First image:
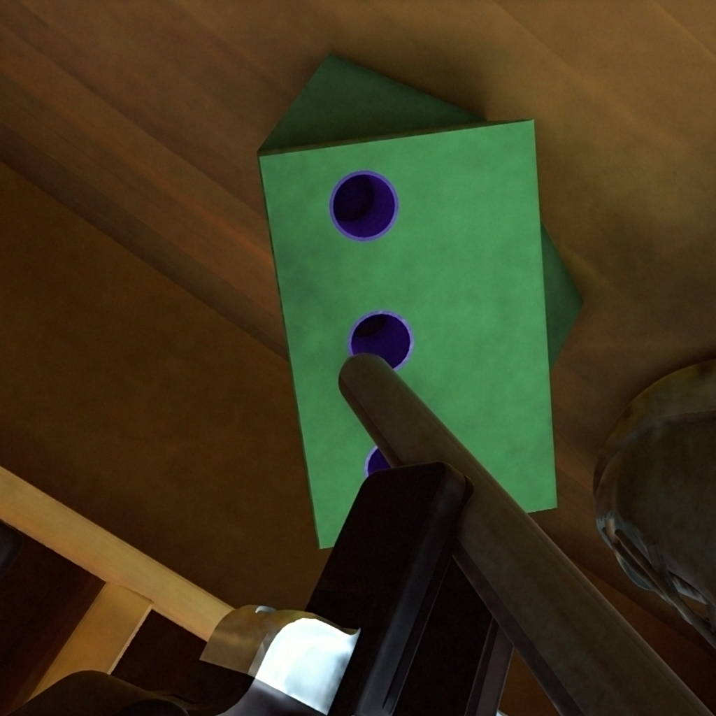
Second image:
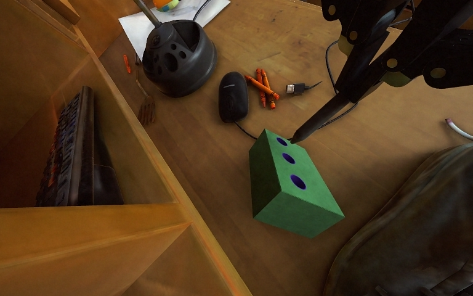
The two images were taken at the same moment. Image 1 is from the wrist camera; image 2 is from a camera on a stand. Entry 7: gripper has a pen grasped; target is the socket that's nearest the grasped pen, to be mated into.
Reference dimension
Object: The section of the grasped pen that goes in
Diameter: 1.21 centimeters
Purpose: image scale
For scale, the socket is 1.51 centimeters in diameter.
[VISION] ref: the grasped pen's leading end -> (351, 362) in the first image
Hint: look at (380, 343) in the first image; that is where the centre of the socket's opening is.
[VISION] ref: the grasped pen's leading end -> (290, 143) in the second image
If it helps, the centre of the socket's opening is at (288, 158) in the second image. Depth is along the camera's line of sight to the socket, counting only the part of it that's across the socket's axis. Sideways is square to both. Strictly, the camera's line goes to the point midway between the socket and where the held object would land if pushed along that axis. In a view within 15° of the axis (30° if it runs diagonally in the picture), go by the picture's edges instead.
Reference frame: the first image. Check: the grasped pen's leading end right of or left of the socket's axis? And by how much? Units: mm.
left, 8.5 mm
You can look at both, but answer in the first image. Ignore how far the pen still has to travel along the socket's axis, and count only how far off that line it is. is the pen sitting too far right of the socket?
no
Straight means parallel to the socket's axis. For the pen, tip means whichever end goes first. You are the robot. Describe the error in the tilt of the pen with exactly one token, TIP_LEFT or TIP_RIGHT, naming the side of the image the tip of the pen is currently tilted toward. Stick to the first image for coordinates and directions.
TIP_LEFT
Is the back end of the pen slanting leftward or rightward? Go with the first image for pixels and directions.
It slants rightward.
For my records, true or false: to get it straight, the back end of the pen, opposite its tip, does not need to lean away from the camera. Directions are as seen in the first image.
True
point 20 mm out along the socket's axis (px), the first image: (393, 364)
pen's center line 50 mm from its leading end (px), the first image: (421, 450)
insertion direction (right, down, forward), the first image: [-0.12, -0.27, 0.96]
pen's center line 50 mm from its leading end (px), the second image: (334, 105)
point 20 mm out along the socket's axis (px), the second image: (301, 144)
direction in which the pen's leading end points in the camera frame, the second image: [-0.57, 0.63, 0.52]
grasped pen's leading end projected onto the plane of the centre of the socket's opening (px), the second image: (281, 154)
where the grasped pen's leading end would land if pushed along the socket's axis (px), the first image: (343, 344)
